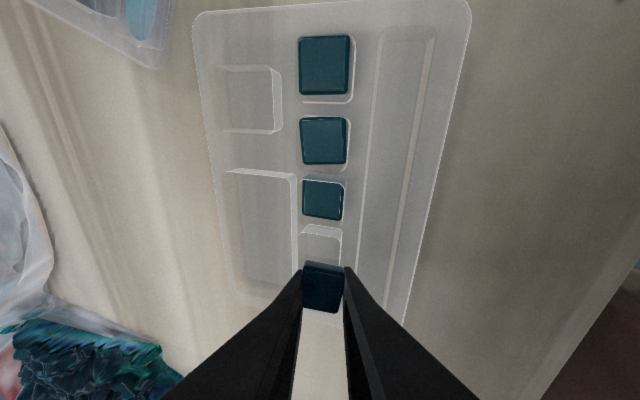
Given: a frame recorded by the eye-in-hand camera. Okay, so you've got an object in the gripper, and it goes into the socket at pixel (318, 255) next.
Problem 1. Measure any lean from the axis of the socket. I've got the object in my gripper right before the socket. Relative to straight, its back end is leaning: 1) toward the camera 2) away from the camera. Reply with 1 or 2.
1
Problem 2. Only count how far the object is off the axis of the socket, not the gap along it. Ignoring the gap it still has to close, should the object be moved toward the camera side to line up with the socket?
Yes
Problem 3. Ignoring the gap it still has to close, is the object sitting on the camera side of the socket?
No
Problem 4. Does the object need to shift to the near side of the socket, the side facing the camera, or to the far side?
near
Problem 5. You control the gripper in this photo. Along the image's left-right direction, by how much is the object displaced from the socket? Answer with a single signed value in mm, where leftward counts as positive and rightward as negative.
-6.2 mm
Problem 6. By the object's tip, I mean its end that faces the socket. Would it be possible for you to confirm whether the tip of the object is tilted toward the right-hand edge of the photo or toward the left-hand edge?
It is tilted toward the left-hand edge.
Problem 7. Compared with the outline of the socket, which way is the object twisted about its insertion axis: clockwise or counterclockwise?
It's twisted clockwise.
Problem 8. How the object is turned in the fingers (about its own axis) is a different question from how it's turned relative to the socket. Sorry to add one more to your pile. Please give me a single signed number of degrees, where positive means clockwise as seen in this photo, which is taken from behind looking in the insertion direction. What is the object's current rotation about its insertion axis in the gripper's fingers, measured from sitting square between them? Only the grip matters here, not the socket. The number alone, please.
10.2
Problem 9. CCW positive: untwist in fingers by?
+10.2°
